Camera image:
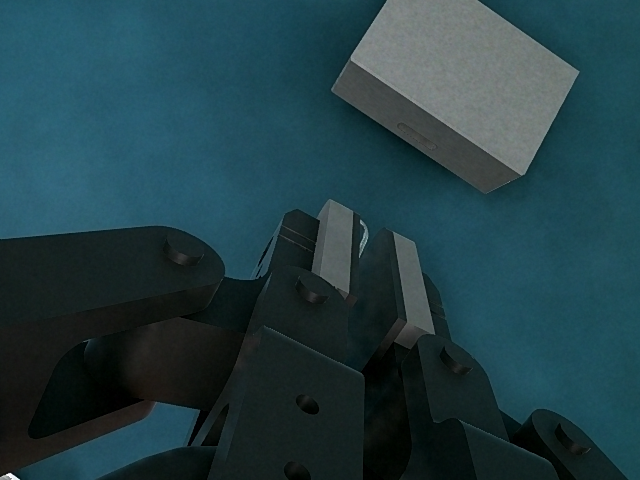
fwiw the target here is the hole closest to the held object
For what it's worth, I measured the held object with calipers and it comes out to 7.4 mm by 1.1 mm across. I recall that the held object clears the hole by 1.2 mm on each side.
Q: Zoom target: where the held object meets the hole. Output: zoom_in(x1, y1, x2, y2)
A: zoom_in(310, 100, 500, 290)
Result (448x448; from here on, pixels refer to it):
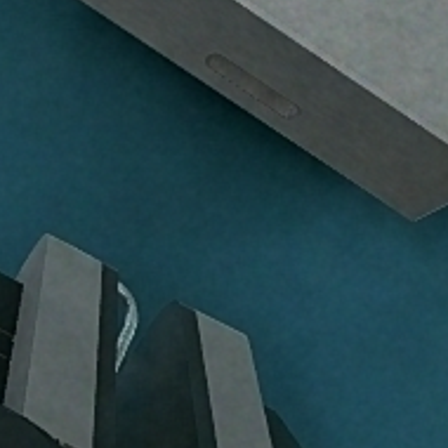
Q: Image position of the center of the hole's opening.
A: (253, 86)
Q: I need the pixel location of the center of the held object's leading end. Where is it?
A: (114, 279)
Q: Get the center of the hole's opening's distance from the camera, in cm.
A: 15.9 cm
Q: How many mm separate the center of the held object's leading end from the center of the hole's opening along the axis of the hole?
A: 25 mm
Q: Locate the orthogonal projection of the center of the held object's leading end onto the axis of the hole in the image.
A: (131, 291)
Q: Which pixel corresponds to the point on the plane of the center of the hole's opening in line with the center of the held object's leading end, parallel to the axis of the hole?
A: (237, 74)
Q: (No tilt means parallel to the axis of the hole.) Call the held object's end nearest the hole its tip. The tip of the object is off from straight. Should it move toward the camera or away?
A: toward
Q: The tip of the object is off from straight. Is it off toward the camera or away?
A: away
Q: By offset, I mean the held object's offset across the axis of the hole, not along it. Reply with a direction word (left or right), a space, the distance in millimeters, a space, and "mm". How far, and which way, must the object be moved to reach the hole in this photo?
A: right 2 mm
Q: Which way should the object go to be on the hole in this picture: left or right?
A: right
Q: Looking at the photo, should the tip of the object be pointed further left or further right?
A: It should be pointed further right.
